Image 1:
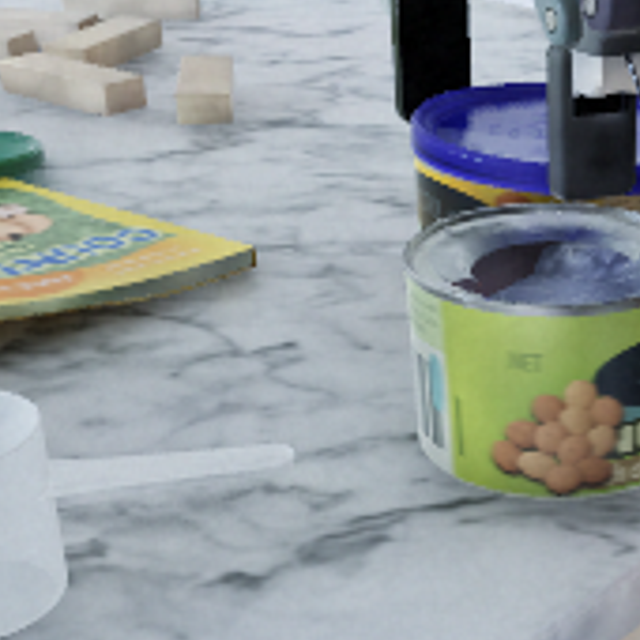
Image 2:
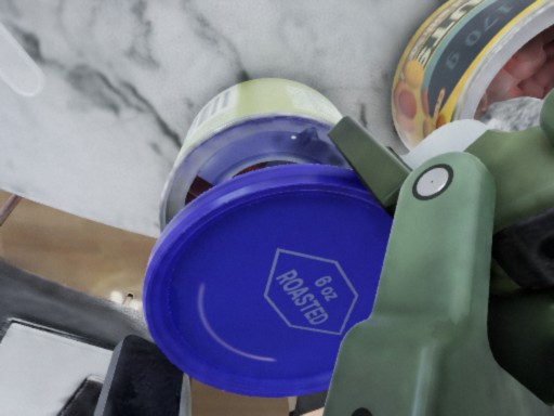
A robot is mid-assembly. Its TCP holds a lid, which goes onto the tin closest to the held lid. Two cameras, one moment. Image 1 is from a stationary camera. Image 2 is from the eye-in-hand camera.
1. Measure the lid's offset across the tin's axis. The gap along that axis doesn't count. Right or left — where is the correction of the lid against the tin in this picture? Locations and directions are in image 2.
Left

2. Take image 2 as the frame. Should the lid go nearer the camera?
Yes

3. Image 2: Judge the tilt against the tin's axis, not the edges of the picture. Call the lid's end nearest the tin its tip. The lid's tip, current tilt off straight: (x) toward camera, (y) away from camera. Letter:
x
